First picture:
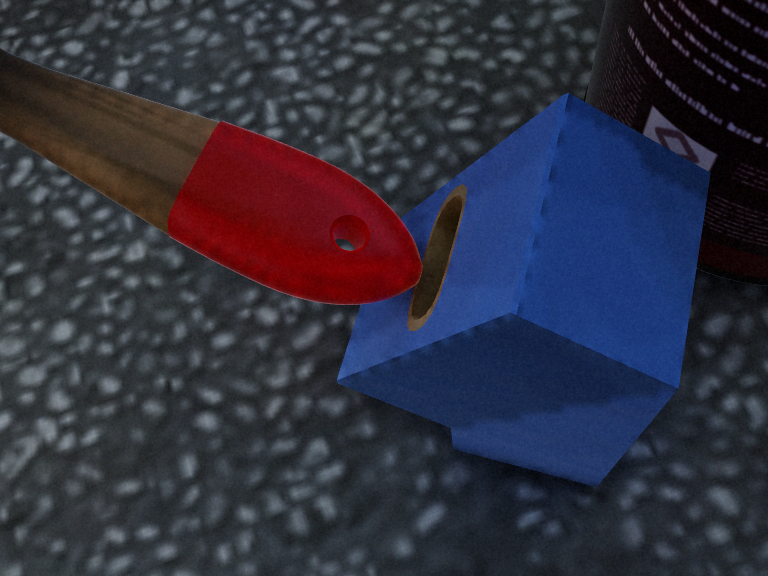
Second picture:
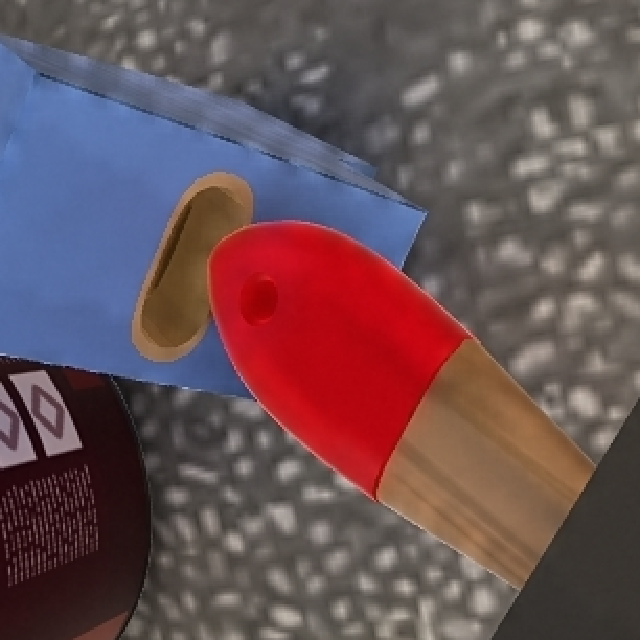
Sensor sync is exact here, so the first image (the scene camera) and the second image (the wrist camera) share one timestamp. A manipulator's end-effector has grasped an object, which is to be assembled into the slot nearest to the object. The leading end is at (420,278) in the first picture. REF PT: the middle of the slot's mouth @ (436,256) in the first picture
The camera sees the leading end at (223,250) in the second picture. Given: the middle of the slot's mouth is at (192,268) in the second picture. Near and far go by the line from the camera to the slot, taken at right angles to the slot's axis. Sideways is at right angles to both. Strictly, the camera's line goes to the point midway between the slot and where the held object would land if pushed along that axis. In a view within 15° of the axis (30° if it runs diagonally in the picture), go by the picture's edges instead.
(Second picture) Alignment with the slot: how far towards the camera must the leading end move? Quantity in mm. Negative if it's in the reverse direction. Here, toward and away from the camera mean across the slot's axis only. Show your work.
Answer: The second picture: leading end at (223,250), slot at (192,268)
The first picture: leading end at (420,278), slot at (436,256)
Let g be the gap along the axis, d the offset away from the second picture's camera, and s the offset downward in the second picture
s ≈ -5.2 mm
In the second picture it looks 1.8 mm out along the axis: 0.56 g + 0.83 d + 0.02 s = 1.8
In the first picture it looks 1.2 mm out along the axis: 0.94 g + 0.33 d + 0.03 s = 1.2
Solving: g = 0.8 mm, d = 1.7 mm
=> 1.7

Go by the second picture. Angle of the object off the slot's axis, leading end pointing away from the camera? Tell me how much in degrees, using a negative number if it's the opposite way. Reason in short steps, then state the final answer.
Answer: If it were straight, the object would be seen about 35° from end-on
It's seen about 47° from end-on
Its rear end leans 47 - 35 = 12° further from the camera, so its leading end points nearer to the camera
=> -12

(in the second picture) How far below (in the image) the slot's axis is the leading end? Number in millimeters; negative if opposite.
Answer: -5.2
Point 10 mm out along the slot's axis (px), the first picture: (392,235)
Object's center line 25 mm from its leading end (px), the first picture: (304,226)
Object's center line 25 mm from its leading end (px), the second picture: (320,333)
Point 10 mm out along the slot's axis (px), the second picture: (220,293)
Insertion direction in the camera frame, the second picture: [-0.67, -0.44, 0.60]
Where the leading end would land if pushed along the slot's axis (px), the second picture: (220,249)
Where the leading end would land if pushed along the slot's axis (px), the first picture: (423,279)
